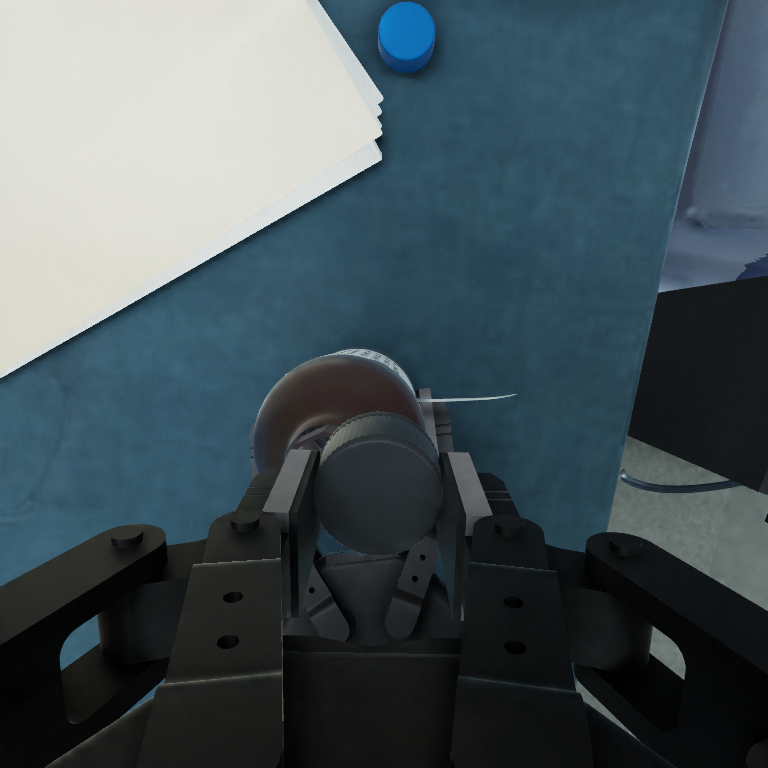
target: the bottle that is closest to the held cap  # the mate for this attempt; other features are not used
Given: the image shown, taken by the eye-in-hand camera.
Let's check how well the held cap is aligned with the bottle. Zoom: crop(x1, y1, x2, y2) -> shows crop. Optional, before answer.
crop(210, 260, 550, 600)
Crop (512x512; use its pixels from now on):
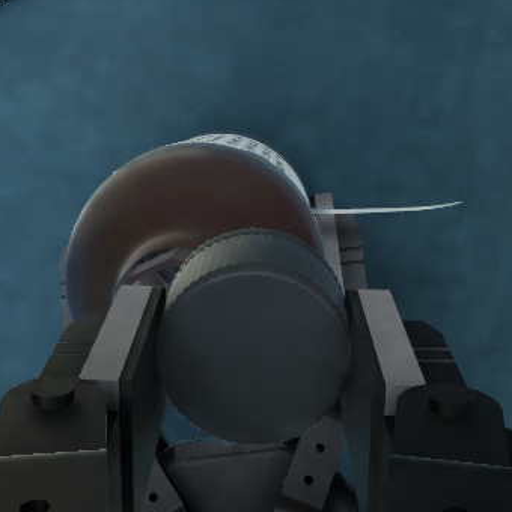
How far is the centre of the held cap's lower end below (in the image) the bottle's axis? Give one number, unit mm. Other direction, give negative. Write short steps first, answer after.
Leading end at [255, 313], bottle at [175, 319]
Gap along the axis ≈ 28.0 mm
Pushed straight on, it lands at [258, 283]
Its miss has a component of 36.1 px toward the top of the picture
Scale that way ≈ 5.04 px/mm
Offset = 36.1 / 5.04 = 7.2 mm
=> -7.2
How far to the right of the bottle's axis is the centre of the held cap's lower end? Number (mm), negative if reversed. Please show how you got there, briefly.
Leading end at [255, 313], bottle at [175, 319]
Gap along the axis ≈ 28.0 mm
Pushed straight on, it lands at [258, 283]
Its miss has a component of 83.4 px to the right
Scale that way ≈ 5.1 px/mm
Offset = 83.4 / 5.1 = 16.4 mm
=> 16.4
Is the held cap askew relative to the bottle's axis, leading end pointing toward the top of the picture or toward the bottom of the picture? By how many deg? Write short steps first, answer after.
Leading end at [255, 313]
10 mm back along its center line: [254, 336]
If it were straight, that would be at [254, 326]
The difference has a component of 10.2 px toward the bottom of the picture
At about 6.29 px/mm, that's 10.2 / 6.29 = 1.6 mm
Its tail end leans asin(1.6 / 10) = 9° that way, so its leading end points toward the top of the picture
=> Up, 9°
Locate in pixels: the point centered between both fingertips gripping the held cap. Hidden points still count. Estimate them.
[253, 361]
